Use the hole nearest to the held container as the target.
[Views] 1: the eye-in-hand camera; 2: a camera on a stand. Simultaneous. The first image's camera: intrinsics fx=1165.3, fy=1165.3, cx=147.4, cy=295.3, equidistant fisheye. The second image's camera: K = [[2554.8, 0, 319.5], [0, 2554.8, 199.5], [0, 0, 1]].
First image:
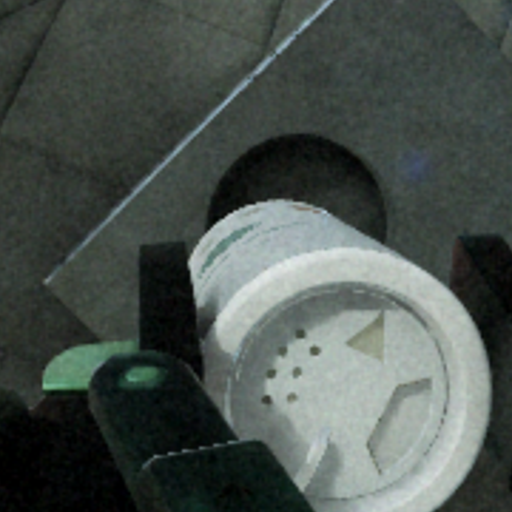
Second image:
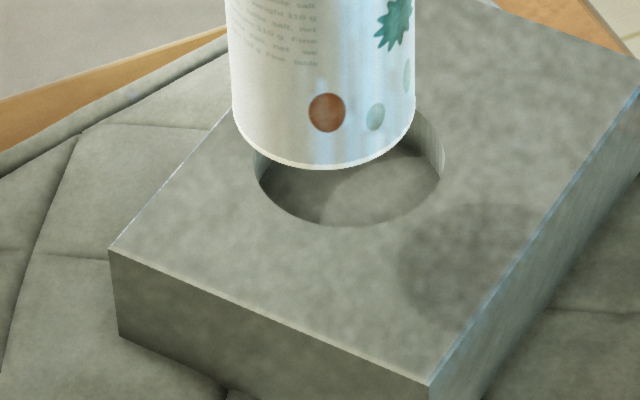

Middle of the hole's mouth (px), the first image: (302, 230)
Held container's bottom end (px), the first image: (279, 298)
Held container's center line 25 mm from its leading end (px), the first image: (292, 320)
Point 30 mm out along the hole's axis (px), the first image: (319, 244)
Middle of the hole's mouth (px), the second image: (348, 157)
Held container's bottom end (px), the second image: (324, 106)
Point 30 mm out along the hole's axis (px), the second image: (346, 64)
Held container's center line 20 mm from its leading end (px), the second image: (321, 41)
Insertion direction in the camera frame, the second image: [0.03, 0.69, 0.72]
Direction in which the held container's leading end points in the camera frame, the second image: [0.02, 0.68, 0.73]
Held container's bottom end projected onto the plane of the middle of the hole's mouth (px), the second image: (327, 197)
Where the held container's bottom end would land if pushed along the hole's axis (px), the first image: (267, 279)

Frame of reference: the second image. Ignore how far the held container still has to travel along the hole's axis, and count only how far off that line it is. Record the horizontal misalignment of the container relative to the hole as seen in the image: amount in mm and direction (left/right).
5 mm left

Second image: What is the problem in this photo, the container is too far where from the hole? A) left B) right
A

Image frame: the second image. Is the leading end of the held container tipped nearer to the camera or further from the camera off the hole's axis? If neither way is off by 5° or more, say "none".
none

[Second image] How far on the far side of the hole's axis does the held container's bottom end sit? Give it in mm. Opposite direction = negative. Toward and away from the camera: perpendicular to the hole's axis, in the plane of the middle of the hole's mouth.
-13

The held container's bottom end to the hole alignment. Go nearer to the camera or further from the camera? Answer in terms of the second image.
Further
